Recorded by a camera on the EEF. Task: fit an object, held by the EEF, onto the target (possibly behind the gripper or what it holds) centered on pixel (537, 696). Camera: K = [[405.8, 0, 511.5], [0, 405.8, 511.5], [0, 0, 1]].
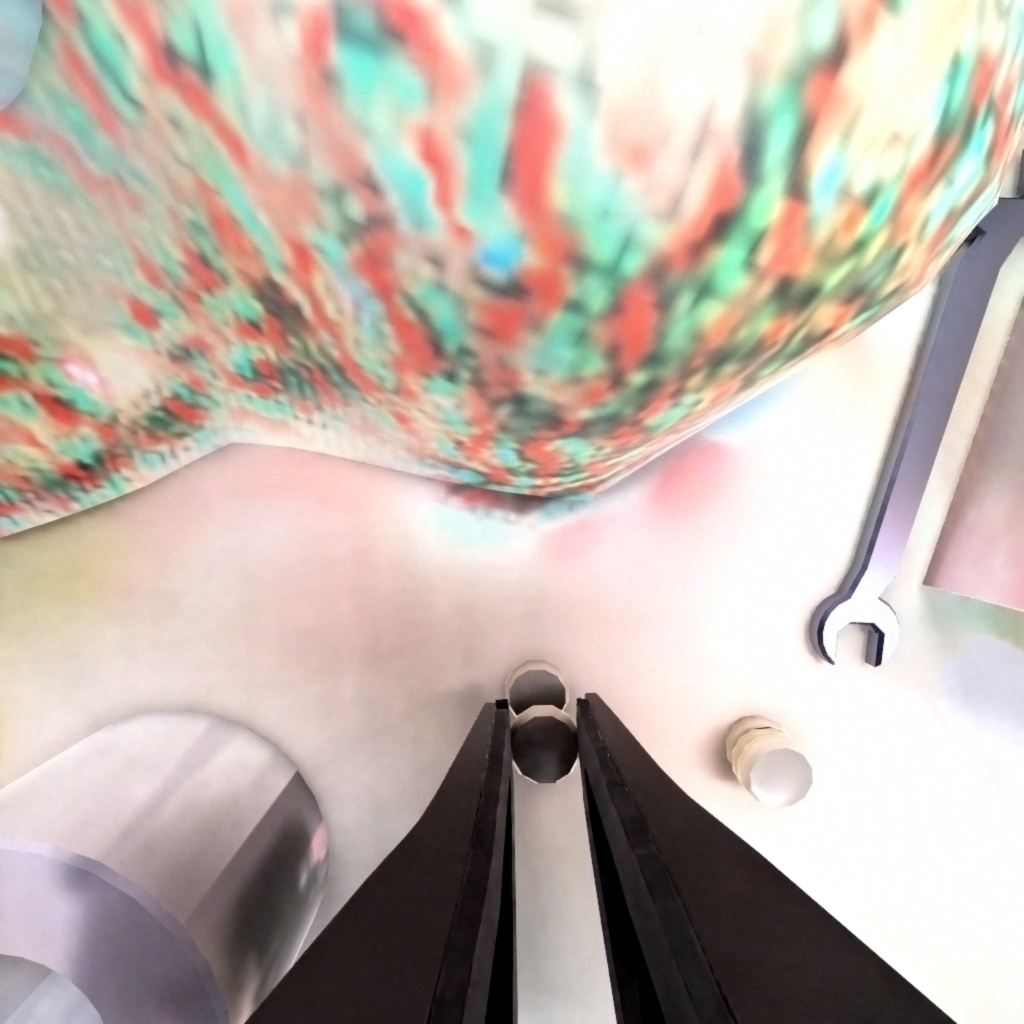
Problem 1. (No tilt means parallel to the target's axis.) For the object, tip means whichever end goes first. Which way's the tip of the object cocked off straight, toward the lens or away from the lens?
Away

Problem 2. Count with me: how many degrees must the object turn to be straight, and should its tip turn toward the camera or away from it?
8.4 degrees, toward the camera.

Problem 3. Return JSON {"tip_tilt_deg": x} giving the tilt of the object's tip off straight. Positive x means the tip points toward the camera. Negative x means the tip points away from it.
{"tip_tilt_deg": -8.4}

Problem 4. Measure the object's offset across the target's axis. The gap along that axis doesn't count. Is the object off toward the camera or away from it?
away

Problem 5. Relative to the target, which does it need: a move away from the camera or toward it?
toward
